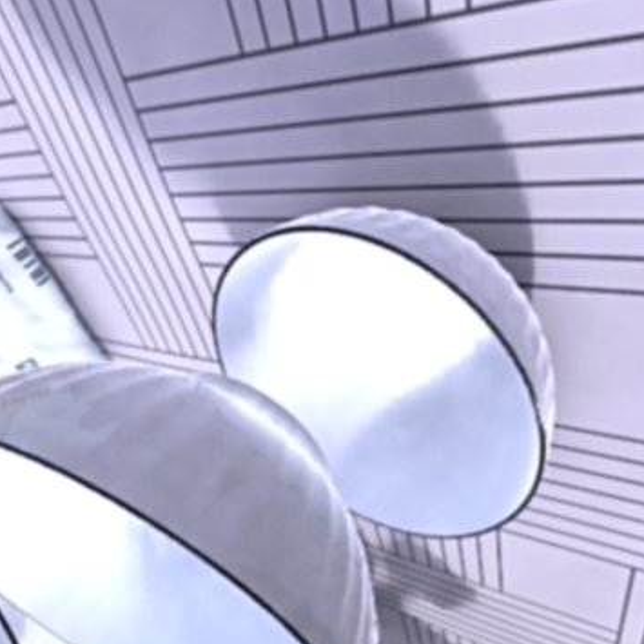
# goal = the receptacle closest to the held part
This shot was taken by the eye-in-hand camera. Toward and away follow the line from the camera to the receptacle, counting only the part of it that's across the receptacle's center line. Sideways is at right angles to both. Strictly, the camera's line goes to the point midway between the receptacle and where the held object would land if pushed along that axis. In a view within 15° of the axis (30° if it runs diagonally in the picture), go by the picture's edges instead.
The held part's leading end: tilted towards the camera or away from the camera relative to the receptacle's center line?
away
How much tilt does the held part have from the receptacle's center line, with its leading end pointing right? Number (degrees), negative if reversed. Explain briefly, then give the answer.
Leading end at (241, 453)
50 mm back along its center line: (134, 603)
If it were straight, that would be at (113, 593)
The difference has a component of 22.8 px right
At about 4.37 px/mm, that's 22.8 / 4.37 = 5.2 mm
Its tail end leans asin(5.2 / 50) = 6° that way, so its leading end points left
Answer: -6
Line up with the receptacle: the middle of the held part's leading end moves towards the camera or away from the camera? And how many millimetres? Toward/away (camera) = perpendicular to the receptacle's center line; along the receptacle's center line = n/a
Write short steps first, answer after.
Leading end at (241, 453), receptacle at (359, 411)
Gap along the axis ≈ 40.8 mm
Pushed straight in, it lands at (322, 364)
Its miss has a component of 10.0 px towards the camera
Scale that way ≈ 2.02 px/mm
Offset = 10.0 / 2.02 = 5.0 mm
Answer: away, 5.0 mm
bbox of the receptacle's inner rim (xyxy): [215, 232, 539, 535]
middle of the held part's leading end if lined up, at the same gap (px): (285, 501)
